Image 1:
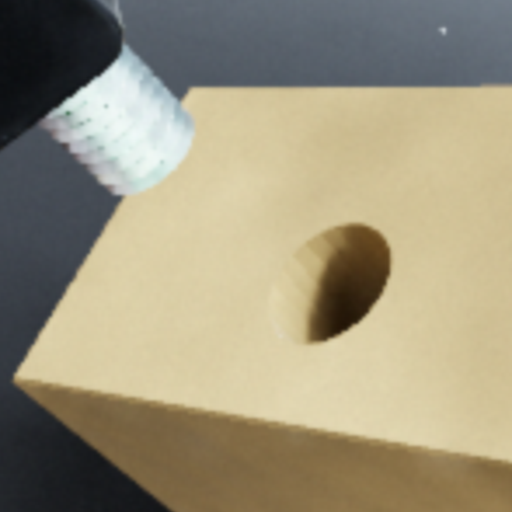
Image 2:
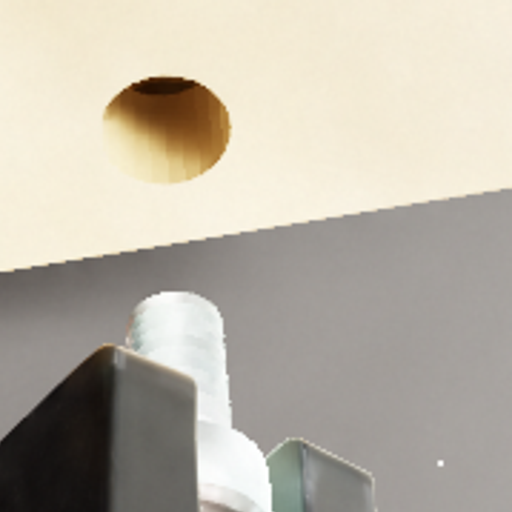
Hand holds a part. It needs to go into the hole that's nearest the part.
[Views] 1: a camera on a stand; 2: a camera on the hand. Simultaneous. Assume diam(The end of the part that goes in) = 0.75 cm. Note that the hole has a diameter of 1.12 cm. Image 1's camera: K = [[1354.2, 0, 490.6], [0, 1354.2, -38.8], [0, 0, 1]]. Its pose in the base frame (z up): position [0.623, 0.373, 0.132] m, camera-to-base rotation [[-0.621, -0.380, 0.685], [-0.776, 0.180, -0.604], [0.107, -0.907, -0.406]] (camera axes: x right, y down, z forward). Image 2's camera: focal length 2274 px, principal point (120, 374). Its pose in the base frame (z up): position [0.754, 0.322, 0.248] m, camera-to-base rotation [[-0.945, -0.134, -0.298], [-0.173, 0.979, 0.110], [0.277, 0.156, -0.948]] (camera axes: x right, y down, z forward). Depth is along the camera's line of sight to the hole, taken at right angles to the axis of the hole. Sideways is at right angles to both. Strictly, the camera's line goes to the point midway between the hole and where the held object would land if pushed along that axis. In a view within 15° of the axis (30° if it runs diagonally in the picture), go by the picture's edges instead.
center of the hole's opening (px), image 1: (329, 282)
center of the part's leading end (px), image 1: (148, 149)
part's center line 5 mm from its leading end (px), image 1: (105, 106)
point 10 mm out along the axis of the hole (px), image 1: (264, 209)
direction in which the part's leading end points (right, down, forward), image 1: [0.43, 0.67, 0.61]
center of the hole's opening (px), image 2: (165, 131)
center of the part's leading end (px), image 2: (174, 328)
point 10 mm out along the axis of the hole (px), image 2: (168, 201)
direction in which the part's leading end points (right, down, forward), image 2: [-0.03, -0.68, 0.74]
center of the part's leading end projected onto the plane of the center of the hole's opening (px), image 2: (166, 164)
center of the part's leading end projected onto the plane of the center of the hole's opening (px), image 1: (306, 319)
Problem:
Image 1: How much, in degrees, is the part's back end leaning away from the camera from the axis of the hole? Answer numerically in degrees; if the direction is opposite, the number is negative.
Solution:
-1
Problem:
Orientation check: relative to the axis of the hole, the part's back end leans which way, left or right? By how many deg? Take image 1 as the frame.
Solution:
left, 1 deg
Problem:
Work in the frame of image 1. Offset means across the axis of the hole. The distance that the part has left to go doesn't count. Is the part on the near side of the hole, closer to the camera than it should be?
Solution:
Yes
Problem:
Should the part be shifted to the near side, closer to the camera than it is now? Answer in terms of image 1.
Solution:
No
